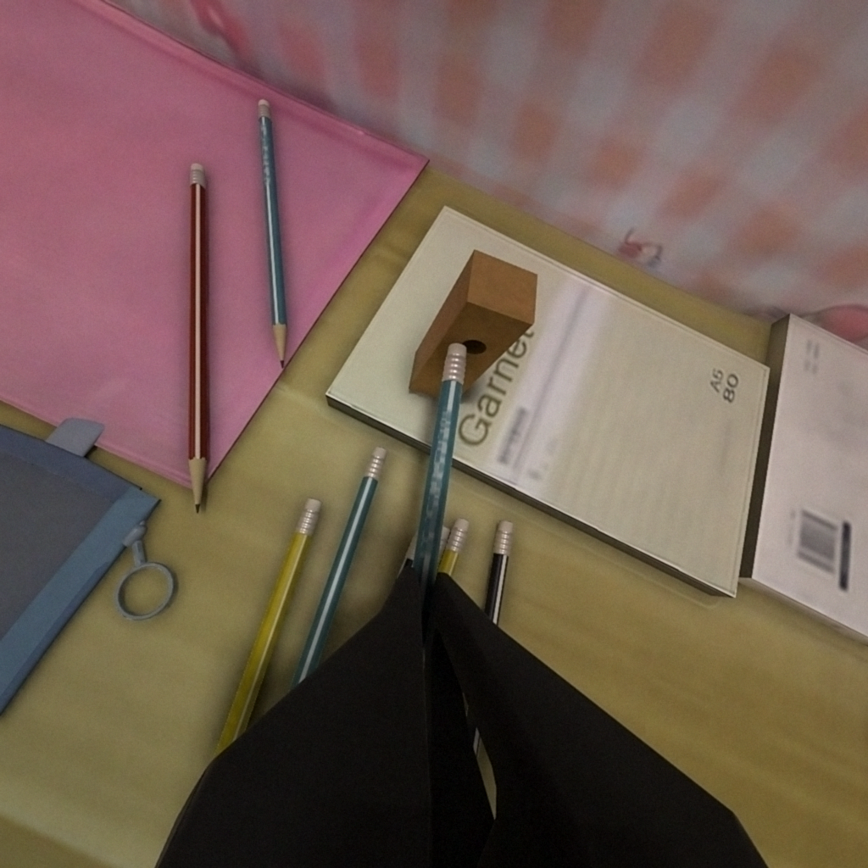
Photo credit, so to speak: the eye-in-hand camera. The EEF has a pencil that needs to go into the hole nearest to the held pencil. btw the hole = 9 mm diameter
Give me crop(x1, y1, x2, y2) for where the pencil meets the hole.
crop(400, 310, 520, 430)
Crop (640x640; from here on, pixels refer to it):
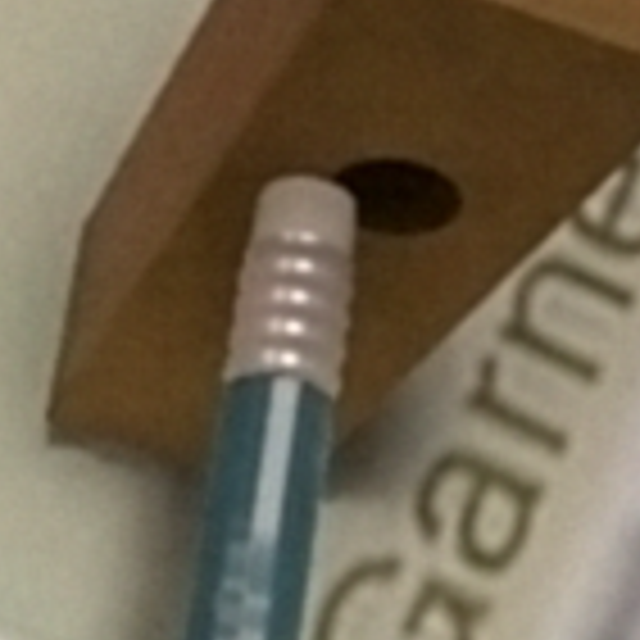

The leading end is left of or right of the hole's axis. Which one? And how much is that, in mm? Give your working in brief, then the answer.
Leading end at [308, 198], hole at [394, 198]
Gap along the axis ≈ 0.5 mm
Pushed straight in, it lands at [309, 191]
Its miss has a component of 84.6 px left
Scale that way ≈ 15.08 px/mm
Offset = 84.6 / 15.08 = 5.6 mm
Answer: Left, 5.6 mm

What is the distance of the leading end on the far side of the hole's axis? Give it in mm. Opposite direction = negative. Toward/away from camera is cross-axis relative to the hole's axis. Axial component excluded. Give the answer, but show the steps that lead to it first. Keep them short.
Leading end at [308, 198], hole at [394, 198]
Gap along the axis ≈ 0.5 mm
Pushed straight in, it lands at [309, 191]
Its miss has a component of 4.6 px away from the camera
Scale that way ≈ 8.5 px/mm
Offset = 4.6 / 8.5 = 0.5 mm
Answer: +0.5

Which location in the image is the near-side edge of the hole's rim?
[401, 158]

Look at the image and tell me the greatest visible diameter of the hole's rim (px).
136 px

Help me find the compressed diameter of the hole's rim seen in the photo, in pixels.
77 px

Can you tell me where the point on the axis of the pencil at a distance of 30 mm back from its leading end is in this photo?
[246, 613]
